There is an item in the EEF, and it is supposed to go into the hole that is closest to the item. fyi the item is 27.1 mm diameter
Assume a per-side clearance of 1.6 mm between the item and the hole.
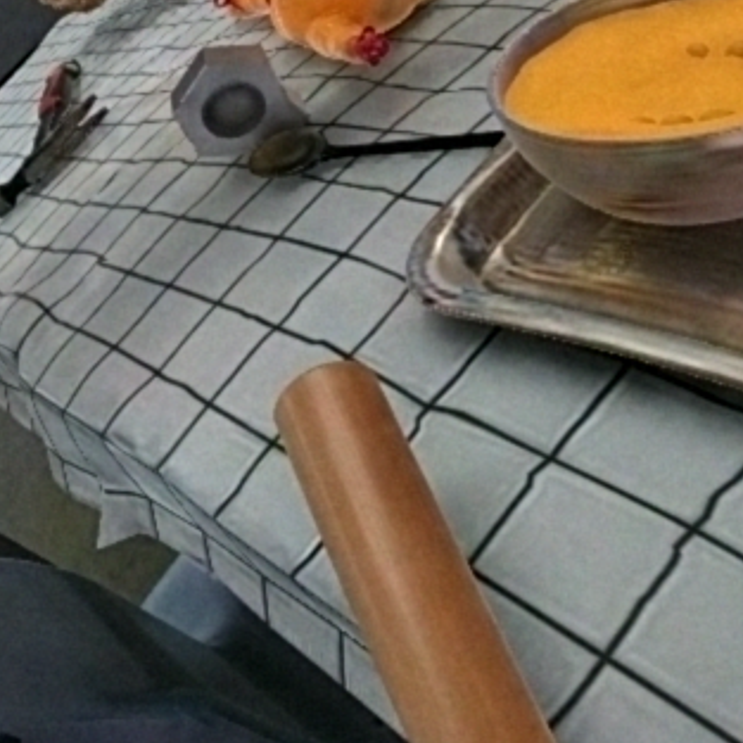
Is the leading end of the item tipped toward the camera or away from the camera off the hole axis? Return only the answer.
Toward

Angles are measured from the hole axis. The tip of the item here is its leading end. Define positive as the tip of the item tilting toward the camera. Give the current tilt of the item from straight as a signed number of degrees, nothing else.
11.5

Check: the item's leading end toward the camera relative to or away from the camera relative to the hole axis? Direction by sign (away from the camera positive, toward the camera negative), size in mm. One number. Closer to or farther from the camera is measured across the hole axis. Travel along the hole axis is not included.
-10.1

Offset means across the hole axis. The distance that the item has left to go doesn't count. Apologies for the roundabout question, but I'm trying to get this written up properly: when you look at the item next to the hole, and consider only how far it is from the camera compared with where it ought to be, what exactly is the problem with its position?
It's too close to the camera

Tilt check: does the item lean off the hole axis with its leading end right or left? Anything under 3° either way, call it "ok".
Left

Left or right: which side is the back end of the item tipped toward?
Right

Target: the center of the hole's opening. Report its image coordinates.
(233, 110)

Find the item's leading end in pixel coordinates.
(324, 397)

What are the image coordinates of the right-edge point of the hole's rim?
(265, 99)

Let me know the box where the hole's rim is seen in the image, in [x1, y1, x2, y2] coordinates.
[201, 81, 265, 138]

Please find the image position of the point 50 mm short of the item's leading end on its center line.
(397, 561)

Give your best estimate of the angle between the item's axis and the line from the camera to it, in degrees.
52.2°

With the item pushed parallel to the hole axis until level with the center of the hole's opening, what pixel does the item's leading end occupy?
(229, 92)

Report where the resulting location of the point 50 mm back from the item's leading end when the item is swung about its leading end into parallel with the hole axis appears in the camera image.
(375, 543)
